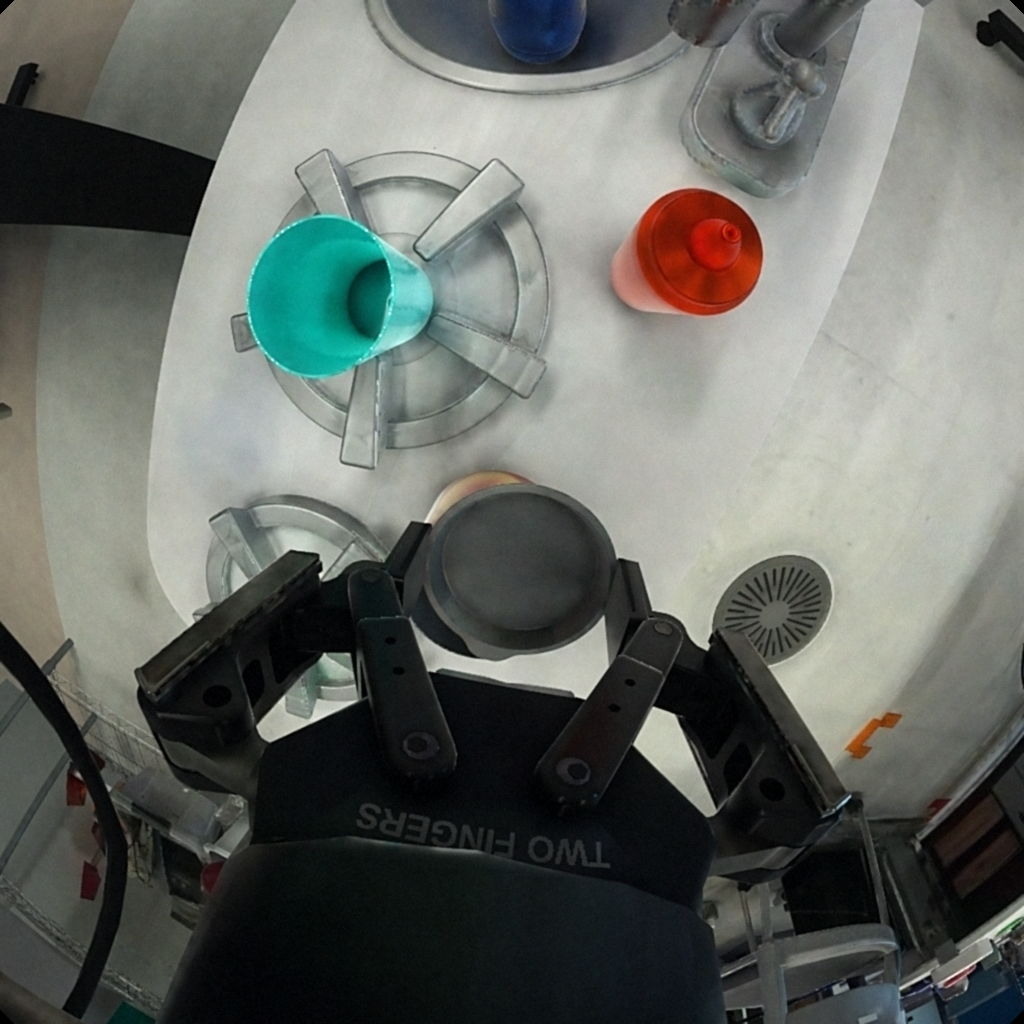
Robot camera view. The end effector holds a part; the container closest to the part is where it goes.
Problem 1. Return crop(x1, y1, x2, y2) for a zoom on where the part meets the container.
crop(320, 330, 710, 720)
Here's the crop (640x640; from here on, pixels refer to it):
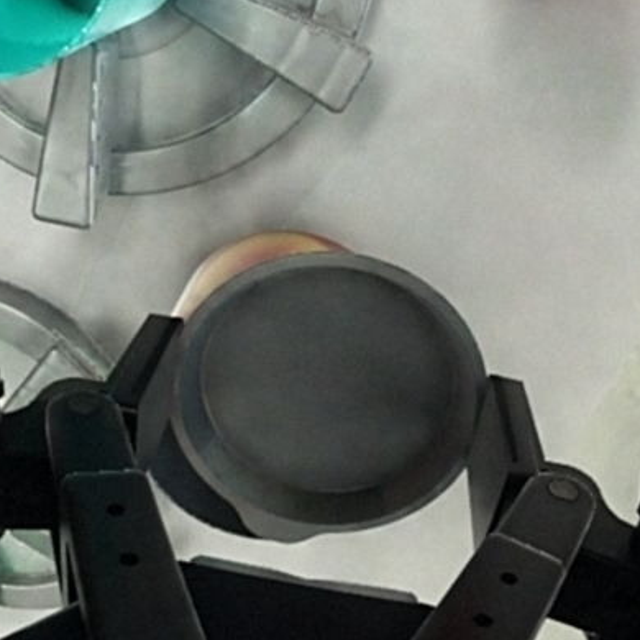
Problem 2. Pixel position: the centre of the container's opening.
[261, 436]
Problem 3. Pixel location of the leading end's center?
[328, 385]
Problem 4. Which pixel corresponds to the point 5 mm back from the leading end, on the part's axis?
[327, 397]
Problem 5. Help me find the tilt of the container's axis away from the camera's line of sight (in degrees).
33.0 deg
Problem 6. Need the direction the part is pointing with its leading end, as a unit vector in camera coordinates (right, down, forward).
[0.06, -0.38, 0.92]
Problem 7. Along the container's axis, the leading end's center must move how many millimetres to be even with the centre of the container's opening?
6 mm
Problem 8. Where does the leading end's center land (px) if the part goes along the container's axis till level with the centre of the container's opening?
[329, 373]
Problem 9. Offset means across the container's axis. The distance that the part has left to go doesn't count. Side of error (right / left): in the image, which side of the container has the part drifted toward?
Right
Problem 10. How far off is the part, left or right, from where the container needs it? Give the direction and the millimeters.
12 mm right
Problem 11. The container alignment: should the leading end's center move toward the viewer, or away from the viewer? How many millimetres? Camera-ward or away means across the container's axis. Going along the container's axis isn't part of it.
Away, 20 mm
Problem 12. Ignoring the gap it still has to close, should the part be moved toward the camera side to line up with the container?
No
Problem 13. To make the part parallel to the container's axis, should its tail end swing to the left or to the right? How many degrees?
Left, 0.9 deg
